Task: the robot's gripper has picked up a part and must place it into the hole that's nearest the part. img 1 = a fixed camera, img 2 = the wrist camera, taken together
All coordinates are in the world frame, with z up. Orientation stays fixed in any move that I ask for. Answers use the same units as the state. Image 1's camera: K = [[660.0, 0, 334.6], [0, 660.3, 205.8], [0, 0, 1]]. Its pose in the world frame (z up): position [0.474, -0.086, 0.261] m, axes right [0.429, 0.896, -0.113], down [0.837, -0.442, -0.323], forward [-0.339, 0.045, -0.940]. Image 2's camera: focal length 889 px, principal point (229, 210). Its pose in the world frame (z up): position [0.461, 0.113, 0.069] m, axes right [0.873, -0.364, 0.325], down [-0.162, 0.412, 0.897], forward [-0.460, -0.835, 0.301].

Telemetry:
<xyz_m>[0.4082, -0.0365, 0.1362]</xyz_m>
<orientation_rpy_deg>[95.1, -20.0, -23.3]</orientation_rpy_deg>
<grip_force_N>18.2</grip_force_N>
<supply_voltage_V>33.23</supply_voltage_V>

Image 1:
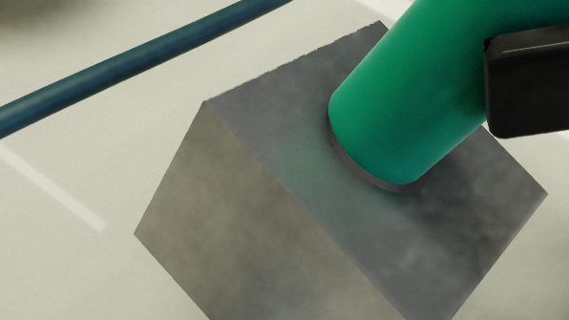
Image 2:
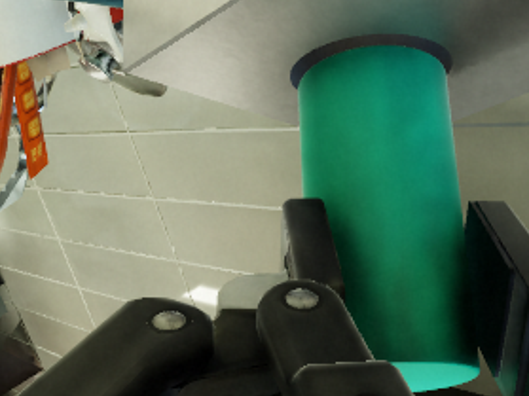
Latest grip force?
18.2 N
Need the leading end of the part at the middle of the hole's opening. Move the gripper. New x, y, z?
[0.4090, -0.0356, 0.1339]
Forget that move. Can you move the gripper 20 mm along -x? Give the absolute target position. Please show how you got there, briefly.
Now at [0.4082, -0.0365, 0.1362]
Move by [-0.0200, 0.0000, 0.0000]
x: 0.4082 - 0.0200 = 0.3882
y: -0.0365 + 0.0000 = -0.0365
z: 0.1362 + 0.0000 = 0.1362
Answer: [0.3882, -0.0365, 0.1362]
